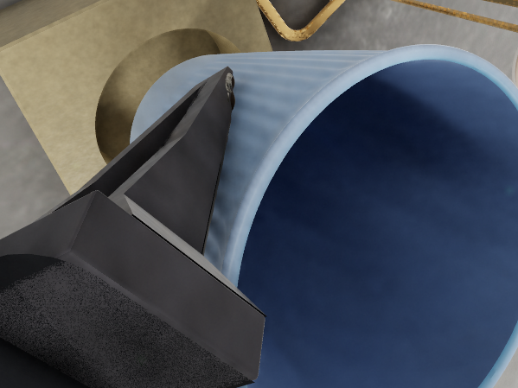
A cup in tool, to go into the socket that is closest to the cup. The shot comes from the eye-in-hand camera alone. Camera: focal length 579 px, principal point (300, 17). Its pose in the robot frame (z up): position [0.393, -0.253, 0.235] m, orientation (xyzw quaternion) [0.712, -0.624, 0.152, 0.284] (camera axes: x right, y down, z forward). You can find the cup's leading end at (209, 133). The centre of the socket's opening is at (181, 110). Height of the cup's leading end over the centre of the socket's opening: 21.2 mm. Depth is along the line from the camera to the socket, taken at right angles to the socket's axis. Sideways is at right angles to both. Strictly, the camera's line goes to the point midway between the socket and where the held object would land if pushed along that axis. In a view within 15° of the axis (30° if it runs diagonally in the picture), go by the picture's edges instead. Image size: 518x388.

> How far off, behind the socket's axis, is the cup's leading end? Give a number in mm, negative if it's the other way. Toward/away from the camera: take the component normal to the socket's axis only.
1.5
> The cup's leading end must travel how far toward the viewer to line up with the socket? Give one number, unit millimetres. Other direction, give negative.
1.5
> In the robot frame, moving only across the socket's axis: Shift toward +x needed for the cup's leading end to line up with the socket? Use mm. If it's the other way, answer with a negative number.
0.9
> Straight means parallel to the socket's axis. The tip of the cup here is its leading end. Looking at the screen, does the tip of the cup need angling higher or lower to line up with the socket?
Higher
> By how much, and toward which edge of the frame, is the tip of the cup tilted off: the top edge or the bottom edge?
4° toward the bottom edge
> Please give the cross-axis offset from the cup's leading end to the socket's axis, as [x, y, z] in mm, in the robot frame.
[0.9, 1.3, 0.0]
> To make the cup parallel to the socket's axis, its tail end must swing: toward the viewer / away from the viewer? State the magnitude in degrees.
away, 9 degrees
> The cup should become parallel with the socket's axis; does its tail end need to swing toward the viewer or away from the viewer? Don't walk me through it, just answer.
away
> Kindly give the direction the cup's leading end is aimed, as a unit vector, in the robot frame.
[-0.15, -0.09, -0.98]
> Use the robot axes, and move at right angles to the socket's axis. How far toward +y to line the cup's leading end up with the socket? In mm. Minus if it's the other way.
1.3
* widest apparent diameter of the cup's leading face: 165 px
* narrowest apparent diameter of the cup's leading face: 143 px
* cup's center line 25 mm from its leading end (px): (239, 151)
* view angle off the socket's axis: 32 degrees
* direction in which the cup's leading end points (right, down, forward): [-0.52, -0.06, 0.85]
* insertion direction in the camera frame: [-0.57, -0.21, 0.79]
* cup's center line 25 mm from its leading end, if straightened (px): (244, 162)
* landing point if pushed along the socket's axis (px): (184, 112)
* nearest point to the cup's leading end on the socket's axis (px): (206, 131)
